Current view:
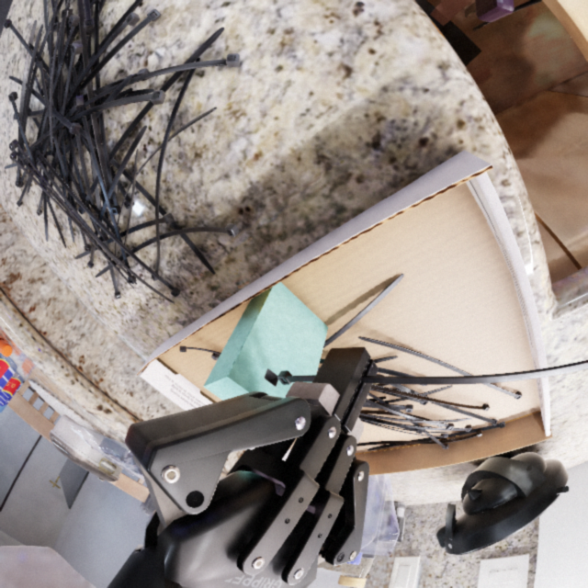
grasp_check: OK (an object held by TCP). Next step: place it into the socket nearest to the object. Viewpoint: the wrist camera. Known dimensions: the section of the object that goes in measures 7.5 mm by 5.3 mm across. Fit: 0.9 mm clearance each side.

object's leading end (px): (281, 377)
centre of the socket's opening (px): (271, 377)
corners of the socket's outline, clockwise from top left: (268, 368), (278, 377), (275, 386), (264, 378)
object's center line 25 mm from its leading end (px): (313, 378)
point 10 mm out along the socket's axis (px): (282, 373)
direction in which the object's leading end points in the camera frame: [-0.71, 0.19, 0.68]
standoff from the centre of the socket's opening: 8 mm
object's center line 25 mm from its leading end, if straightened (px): (311, 366)
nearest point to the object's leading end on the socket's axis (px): (280, 374)
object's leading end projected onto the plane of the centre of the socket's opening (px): (272, 380)
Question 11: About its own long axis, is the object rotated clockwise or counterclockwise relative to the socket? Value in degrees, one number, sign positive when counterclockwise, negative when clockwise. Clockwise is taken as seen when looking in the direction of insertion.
-9
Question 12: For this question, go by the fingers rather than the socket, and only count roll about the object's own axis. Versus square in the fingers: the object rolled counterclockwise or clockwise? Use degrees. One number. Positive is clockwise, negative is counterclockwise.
+5
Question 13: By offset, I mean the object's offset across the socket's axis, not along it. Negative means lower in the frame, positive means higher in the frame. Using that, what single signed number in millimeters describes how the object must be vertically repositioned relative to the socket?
+2 mm
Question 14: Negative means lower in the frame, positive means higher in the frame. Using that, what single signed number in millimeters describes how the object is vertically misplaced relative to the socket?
-2 mm
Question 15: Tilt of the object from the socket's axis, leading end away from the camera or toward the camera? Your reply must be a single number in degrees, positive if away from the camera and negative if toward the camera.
+3
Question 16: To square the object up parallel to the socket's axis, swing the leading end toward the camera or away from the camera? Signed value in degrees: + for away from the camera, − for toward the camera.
-3
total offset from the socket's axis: 2 mm
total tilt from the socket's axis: 14 degrees
